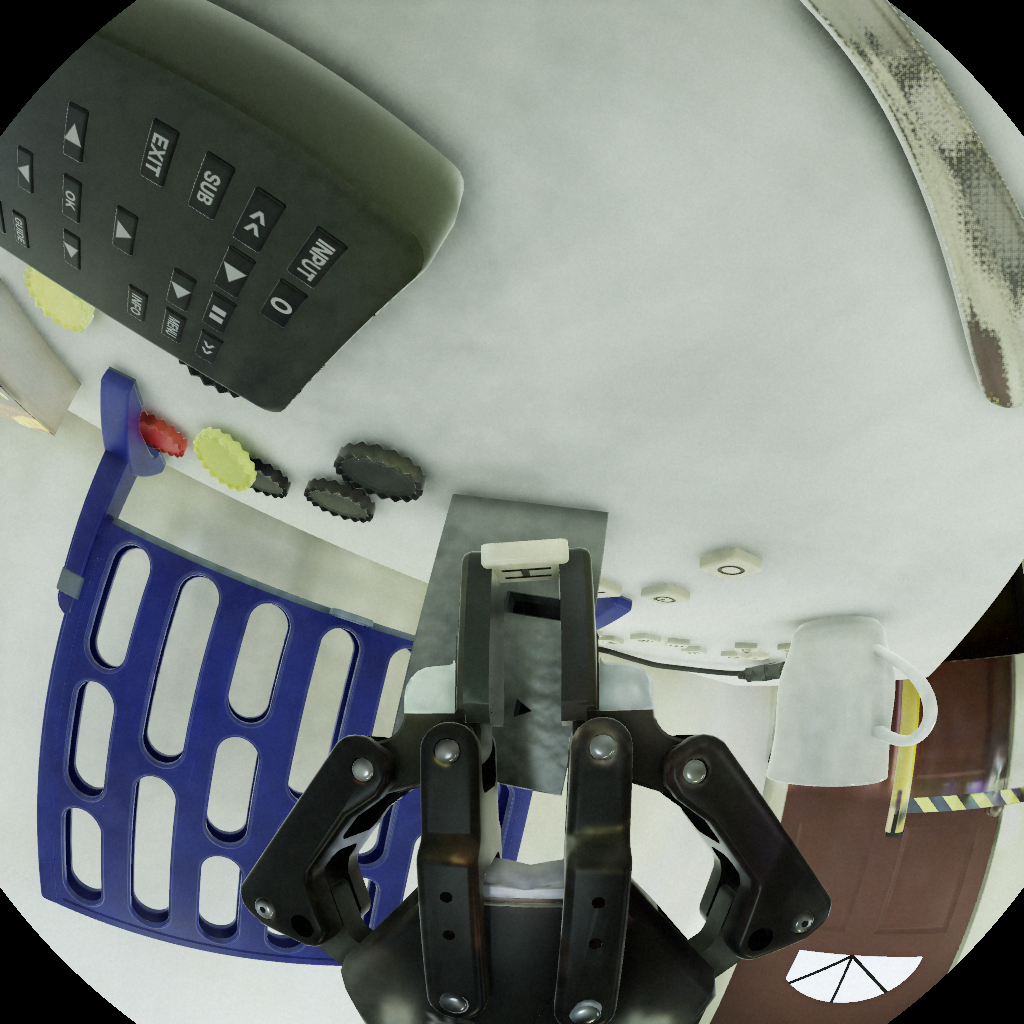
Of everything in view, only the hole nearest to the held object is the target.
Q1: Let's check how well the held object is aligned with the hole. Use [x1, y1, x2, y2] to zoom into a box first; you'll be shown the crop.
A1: [440, 510, 570, 640]
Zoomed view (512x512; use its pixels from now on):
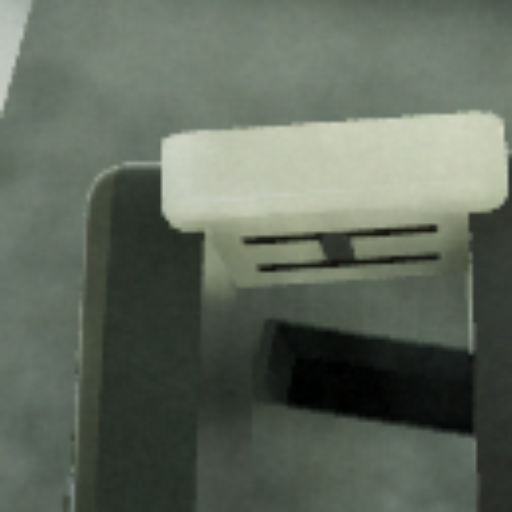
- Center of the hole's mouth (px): (395, 381)
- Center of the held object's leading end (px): (352, 246)
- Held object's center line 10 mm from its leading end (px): (342, 207)
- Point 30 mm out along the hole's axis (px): (357, 277)
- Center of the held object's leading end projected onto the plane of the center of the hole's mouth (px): (386, 344)

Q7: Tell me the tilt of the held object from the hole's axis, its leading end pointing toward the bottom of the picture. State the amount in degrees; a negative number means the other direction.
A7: -3.5

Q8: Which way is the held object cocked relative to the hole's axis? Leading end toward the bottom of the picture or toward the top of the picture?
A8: Up

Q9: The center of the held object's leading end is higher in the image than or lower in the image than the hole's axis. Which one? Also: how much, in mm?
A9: Higher, 3.1 mm

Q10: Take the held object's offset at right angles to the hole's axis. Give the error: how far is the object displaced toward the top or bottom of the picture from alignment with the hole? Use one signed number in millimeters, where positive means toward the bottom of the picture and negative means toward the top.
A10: -3.1 mm

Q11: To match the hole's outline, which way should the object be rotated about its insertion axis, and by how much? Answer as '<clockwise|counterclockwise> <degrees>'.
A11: clockwise 13.4

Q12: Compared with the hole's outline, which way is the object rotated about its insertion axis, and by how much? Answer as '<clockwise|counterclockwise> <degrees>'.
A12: counterclockwise 13.4

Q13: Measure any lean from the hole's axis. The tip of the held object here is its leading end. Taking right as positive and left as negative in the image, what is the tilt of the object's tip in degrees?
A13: -2.5°

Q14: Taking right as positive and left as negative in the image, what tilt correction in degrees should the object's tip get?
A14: 2.5°

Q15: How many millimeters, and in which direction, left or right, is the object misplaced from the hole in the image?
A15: 0.6 mm, left

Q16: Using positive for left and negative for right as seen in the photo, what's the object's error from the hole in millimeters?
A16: +0.6 mm

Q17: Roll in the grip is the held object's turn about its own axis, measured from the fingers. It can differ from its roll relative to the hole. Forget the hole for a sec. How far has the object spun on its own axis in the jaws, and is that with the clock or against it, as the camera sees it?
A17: 1.9 degrees against the clock

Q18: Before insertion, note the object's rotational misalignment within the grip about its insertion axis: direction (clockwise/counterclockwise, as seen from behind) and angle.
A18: Counterclockwise, 1.9°
